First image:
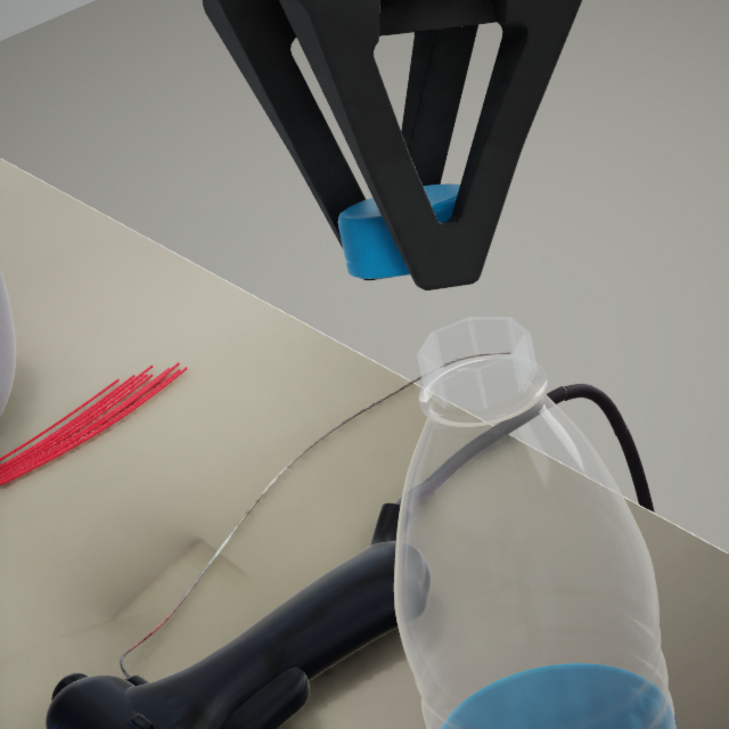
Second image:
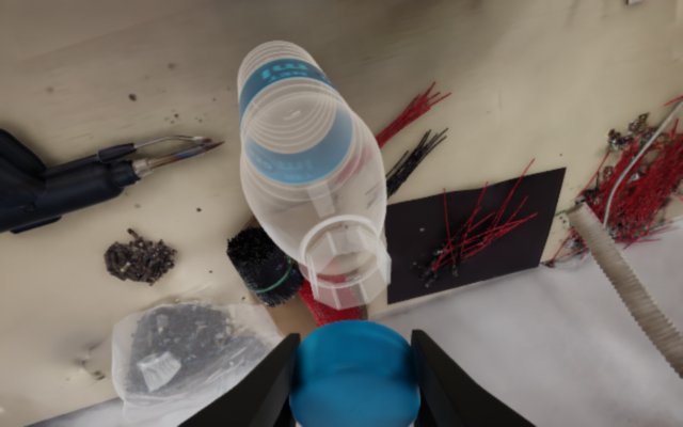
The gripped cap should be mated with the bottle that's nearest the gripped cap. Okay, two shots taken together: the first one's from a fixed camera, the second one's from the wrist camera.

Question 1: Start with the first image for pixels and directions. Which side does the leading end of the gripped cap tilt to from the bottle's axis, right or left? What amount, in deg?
0.2 degrees right

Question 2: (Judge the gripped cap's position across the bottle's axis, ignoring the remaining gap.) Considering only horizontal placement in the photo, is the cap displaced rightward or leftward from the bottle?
It's displaced leftward.

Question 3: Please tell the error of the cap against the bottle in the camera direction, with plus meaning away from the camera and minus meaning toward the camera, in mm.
+3 mm

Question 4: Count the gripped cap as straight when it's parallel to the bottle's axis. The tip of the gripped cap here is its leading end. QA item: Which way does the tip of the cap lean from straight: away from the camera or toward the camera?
The tip leans 15.5° toward the camera.

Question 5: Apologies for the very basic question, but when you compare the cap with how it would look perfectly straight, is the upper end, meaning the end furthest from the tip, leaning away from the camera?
Yes
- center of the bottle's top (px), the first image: (473, 343)
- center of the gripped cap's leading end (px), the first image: (416, 259)
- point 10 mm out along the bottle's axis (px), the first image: (465, 306)
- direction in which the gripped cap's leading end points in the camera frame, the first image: [0.21, 0.95, 0.22]
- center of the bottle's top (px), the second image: (352, 279)
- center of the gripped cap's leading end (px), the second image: (354, 362)
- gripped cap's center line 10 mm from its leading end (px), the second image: (354, 395)
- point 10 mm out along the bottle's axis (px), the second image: (361, 303)
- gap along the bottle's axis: 23 mm
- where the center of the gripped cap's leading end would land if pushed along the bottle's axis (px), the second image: (335, 300)
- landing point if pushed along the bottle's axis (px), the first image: (434, 345)
